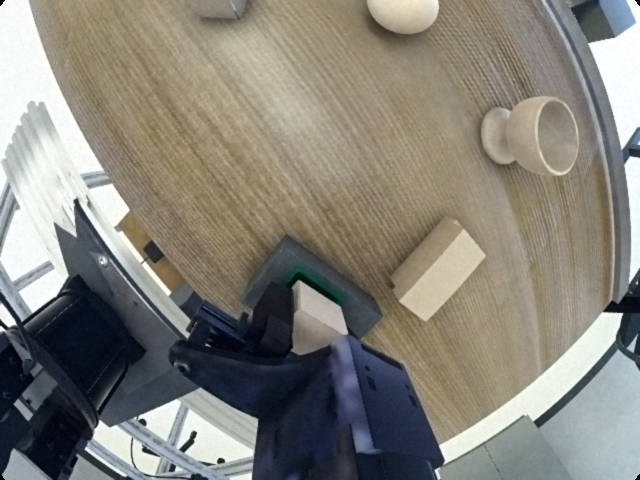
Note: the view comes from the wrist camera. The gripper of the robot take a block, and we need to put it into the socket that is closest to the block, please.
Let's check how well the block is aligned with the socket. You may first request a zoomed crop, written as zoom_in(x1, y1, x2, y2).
zoom_in(210, 230, 370, 390)
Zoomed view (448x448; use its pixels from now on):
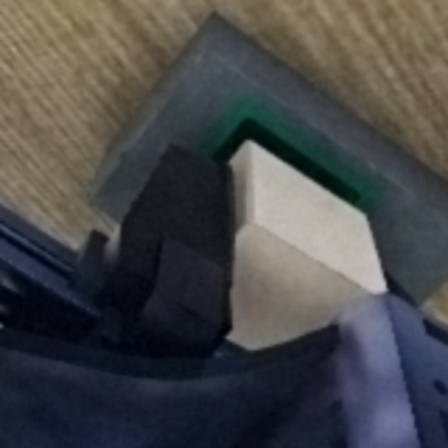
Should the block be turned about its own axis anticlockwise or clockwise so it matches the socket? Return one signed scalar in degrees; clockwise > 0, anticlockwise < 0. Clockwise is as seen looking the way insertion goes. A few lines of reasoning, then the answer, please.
Across its leading end, its midline runs from (203,191) to (323,265)
Matched to the socket, that would run from (204,190) to (323,266)
So it's rolled about 1° anticlockwise
Answer: 1
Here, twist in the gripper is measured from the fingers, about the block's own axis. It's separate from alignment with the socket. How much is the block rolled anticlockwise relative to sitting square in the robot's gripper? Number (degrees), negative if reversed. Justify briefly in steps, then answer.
Across its leading end, its midline runs from (203,191) to (323,265)
Square in the fingers, that would run from (203,191) to (324,265)
So it's rolled about 0°
Answer: 0
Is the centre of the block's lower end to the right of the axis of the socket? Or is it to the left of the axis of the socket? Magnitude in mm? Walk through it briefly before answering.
Leading end at (265,230), socket at (262,206)
Gap along the axis ≈ 12.1 mm
Pushed straight in, it lands at (264,199)
Its miss has a component of 2.3 px to the right
Scale that way ≈ 4.68 px/mm
Offset = 2.3 / 4.68 = 0.5 mm
Answer: right, 0.5 mm
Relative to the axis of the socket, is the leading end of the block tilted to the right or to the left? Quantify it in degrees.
left, 1 deg
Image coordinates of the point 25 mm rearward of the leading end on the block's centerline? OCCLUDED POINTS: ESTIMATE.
(270,305)
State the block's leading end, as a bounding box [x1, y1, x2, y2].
[162, 137, 369, 310]
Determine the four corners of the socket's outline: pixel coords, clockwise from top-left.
(246,114), (363,195), (276,286), (161,215)
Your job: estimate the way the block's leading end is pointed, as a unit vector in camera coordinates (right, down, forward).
[-0.08, -0.29, 0.95]
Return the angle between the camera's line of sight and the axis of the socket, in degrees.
31 deg
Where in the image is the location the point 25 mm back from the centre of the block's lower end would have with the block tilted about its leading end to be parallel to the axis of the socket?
(268,307)
